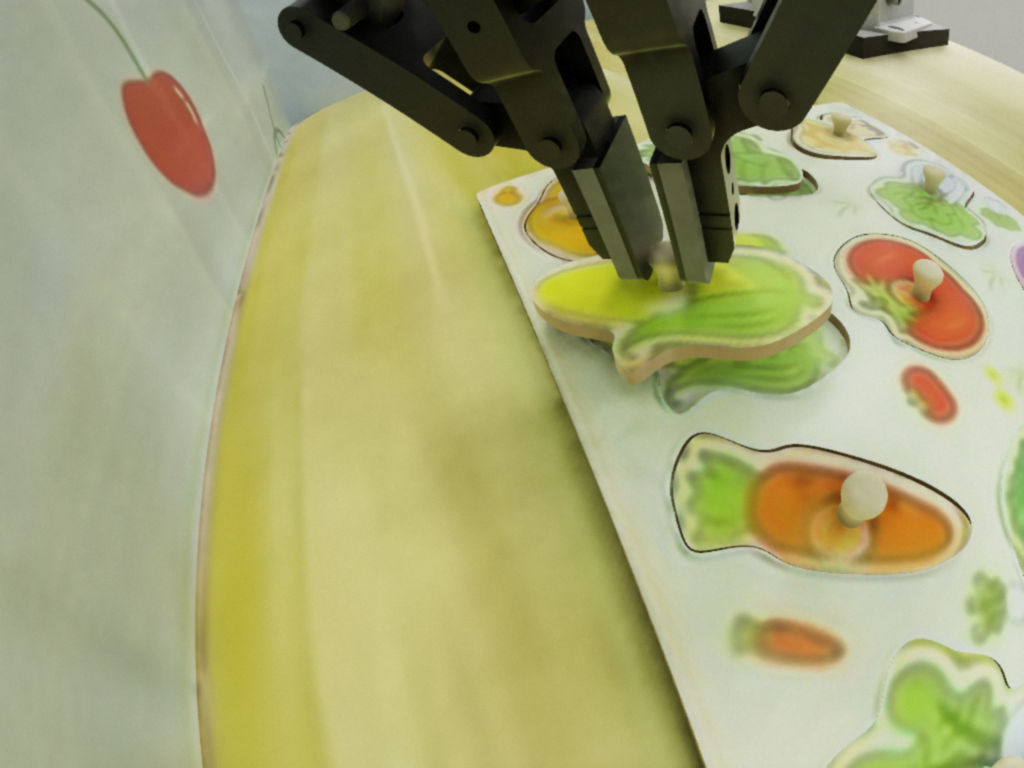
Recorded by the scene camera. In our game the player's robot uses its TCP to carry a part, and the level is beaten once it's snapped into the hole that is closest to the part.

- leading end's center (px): (678, 302)
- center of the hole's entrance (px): (713, 328)
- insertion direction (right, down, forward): [0.24, 0.63, 0.74]
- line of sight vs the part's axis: 53.8°
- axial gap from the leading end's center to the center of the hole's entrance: 13 mm
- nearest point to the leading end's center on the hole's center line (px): (715, 292)
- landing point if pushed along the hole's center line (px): (678, 338)
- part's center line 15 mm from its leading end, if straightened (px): (677, 257)

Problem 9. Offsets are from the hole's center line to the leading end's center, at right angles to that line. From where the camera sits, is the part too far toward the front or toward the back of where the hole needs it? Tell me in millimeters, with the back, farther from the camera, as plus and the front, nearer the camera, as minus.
-5 mm

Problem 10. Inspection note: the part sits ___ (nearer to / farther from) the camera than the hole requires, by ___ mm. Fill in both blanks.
Nearer to, 5 mm

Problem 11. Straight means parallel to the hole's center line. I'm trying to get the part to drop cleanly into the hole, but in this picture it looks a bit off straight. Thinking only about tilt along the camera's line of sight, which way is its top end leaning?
Away from the camera

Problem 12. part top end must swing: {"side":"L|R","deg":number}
{"side":"R","deg":4.9}

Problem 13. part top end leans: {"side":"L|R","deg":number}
{"side":"L","deg":4.9}
